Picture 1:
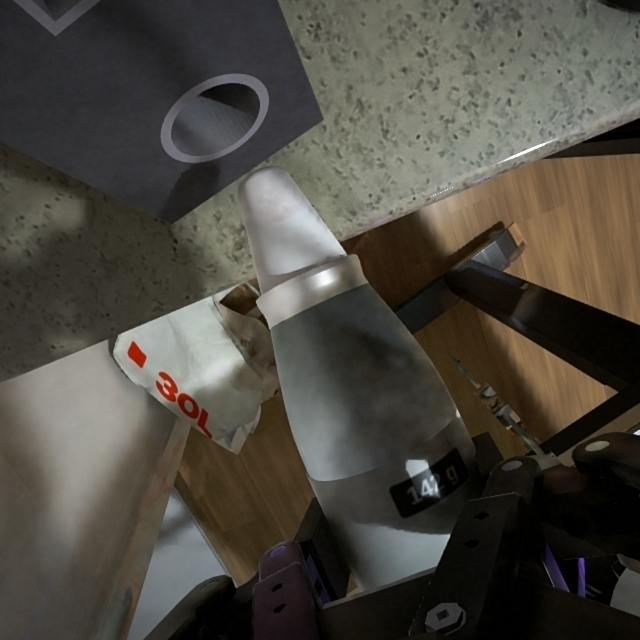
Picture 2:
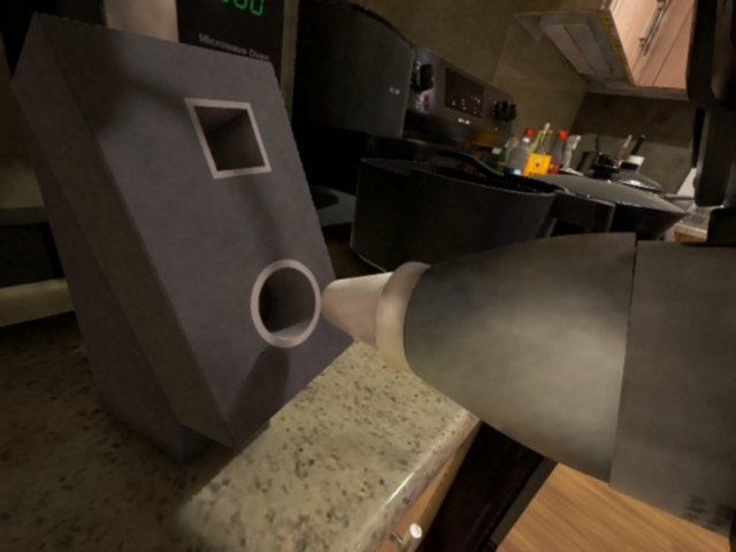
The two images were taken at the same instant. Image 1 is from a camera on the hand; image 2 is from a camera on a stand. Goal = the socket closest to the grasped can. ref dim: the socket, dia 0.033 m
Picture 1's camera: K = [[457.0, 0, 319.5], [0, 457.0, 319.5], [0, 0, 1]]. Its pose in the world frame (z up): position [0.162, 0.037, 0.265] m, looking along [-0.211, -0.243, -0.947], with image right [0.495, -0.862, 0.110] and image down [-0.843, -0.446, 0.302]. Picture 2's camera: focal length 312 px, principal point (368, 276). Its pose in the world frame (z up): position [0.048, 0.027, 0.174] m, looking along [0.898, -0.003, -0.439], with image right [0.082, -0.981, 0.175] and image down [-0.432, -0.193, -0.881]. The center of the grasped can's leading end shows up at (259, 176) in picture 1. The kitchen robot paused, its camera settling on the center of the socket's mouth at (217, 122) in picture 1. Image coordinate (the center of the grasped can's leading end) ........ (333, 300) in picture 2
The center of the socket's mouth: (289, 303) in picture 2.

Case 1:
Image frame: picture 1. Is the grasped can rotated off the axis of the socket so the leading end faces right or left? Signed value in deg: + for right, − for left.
6
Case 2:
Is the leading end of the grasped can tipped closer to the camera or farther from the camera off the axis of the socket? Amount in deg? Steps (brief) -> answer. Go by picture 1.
Leading end at (259, 176)
50 mm back along its center line: (322, 313)
If it were straight, that would be at (335, 304)
The difference has a component of 2.6 px farther from the camera
At about 0.46 px/mm, that's 2.6 / 0.46 = 5.7 mm
Its rear end leans asin(5.7 / 50) = 7° that way, so its leading end points closer to the camera
=> Closer, 7°
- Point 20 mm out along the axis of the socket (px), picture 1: (245, 170)
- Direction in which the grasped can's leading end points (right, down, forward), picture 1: [-0.42, -0.91, 0.02]
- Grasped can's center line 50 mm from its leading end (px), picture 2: (441, 322)
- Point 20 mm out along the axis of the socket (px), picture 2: (320, 303)
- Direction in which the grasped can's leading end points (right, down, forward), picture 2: [-0.76, -0.09, 0.64]
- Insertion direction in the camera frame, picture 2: [-0.81, 0.05, 0.59]
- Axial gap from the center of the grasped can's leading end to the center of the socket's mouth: 24.4 mm
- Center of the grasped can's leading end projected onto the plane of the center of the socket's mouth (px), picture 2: (294, 301)
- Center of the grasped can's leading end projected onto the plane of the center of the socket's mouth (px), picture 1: (224, 117)
